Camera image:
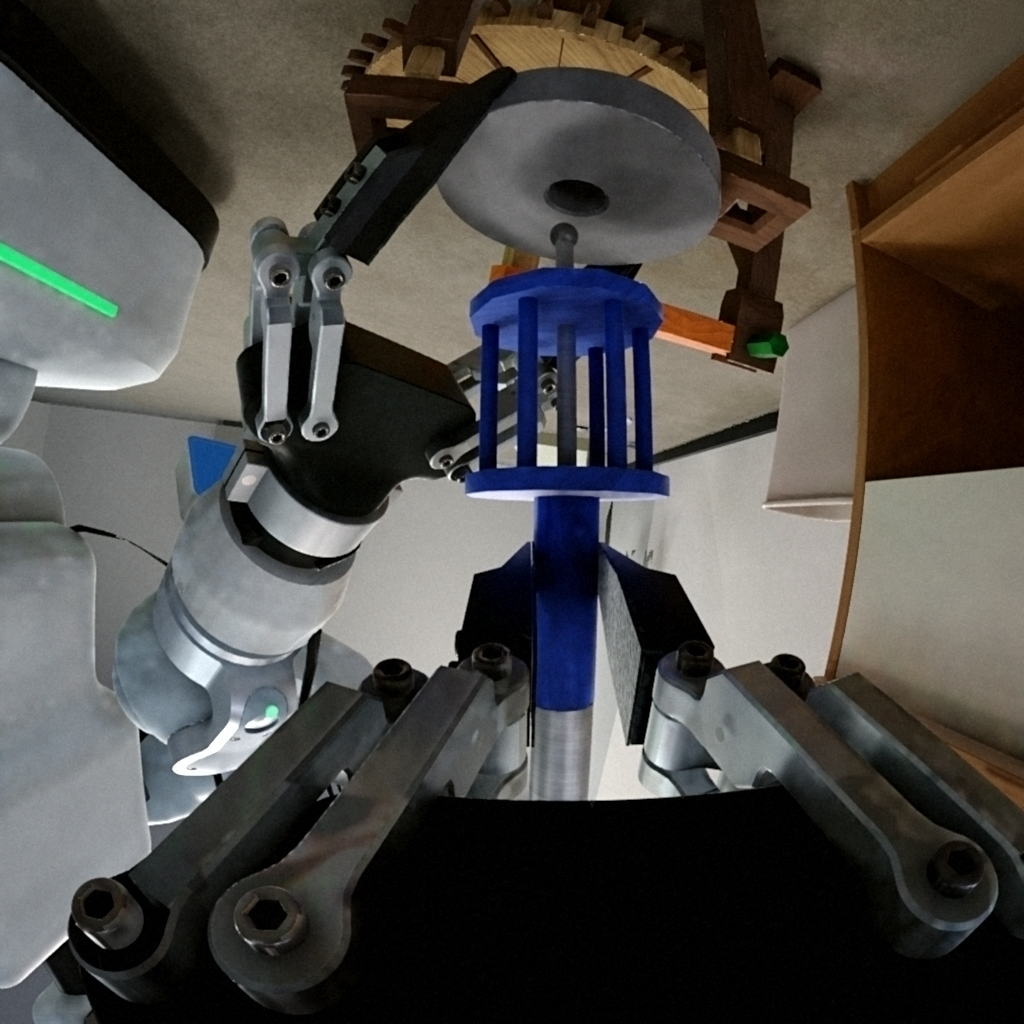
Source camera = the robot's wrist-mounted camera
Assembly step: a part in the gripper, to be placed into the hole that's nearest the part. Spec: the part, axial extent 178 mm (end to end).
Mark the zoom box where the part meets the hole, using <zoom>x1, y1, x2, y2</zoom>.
<zoom>520, 170, 680, 330</zoom>
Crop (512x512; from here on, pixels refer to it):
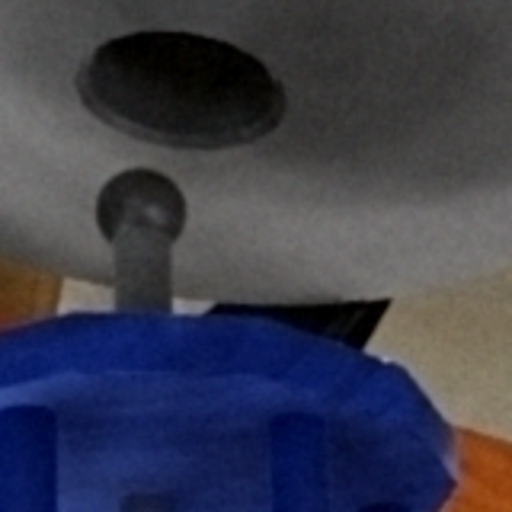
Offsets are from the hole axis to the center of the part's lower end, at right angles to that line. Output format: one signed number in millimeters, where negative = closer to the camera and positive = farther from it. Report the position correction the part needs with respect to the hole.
-2.3
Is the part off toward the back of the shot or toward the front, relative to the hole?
Toward the back
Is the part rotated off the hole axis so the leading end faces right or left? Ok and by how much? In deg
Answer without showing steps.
Left, 8.4°
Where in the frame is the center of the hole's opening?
[180, 92]
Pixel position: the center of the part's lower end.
[139, 174]
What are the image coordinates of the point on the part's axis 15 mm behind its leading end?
[143, 320]
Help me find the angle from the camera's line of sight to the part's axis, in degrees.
57.4°
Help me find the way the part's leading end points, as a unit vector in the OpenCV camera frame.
[0.01, -1.00, 0.02]
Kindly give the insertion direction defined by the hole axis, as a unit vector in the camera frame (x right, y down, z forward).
[0.16, -0.99, 0.01]
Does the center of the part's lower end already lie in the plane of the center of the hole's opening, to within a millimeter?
No
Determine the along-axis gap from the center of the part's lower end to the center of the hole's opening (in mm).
8.1 mm
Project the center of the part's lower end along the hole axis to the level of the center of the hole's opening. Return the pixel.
[150, 102]
